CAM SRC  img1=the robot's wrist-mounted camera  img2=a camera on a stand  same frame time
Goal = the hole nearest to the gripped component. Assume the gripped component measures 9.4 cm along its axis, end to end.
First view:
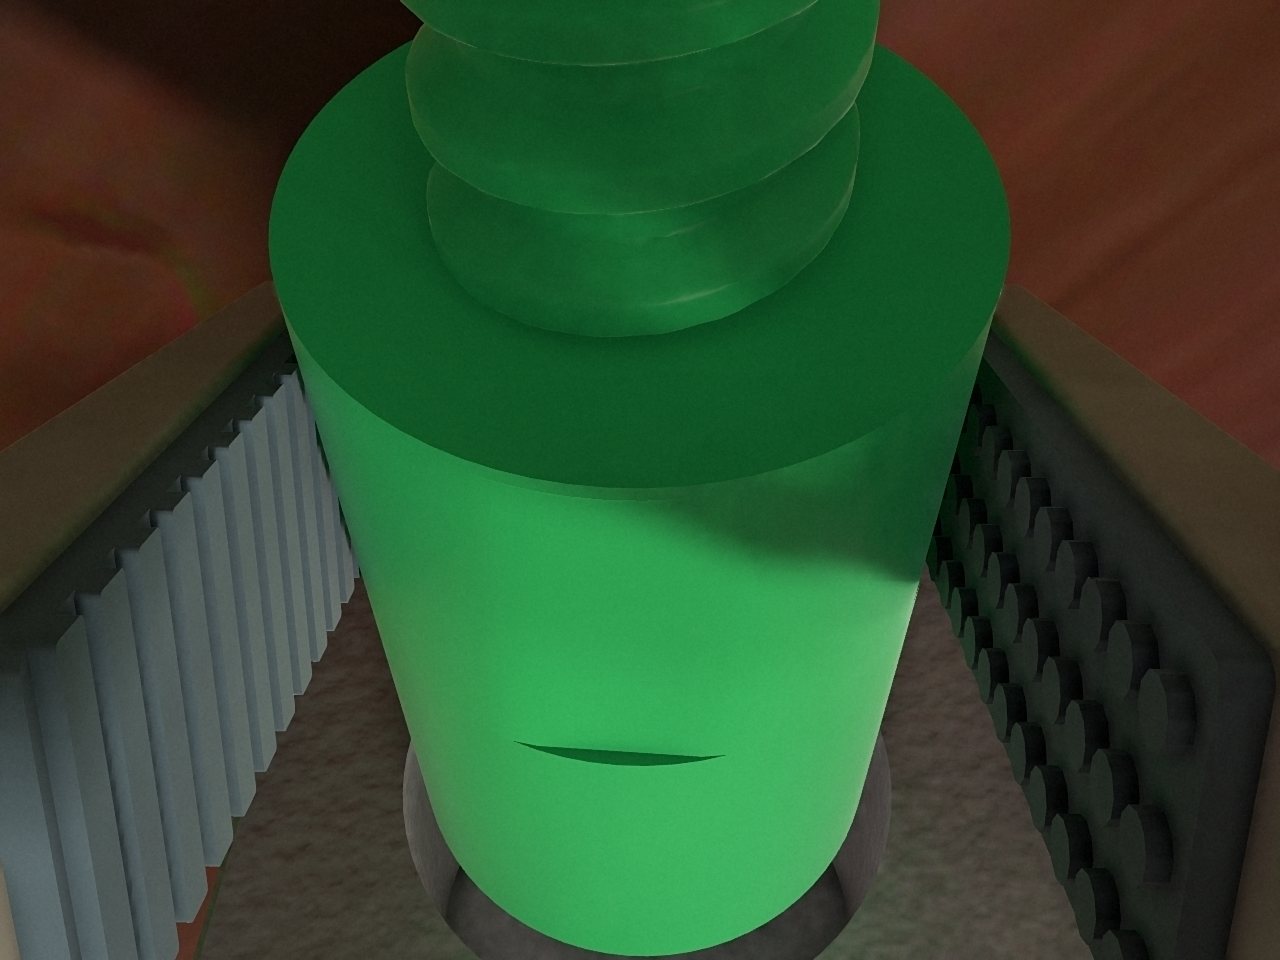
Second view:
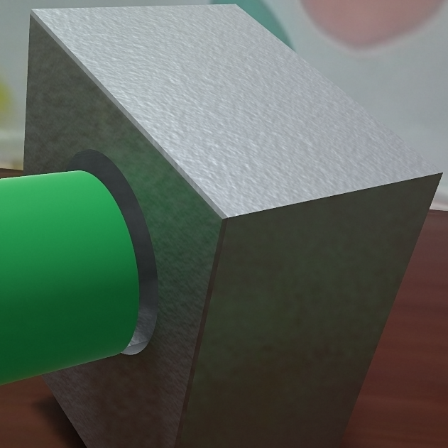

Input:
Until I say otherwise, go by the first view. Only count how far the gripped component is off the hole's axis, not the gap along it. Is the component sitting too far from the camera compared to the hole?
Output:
Yes

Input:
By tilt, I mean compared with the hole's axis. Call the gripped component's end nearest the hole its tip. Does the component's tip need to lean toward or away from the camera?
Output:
It needs to lean toward the camera.
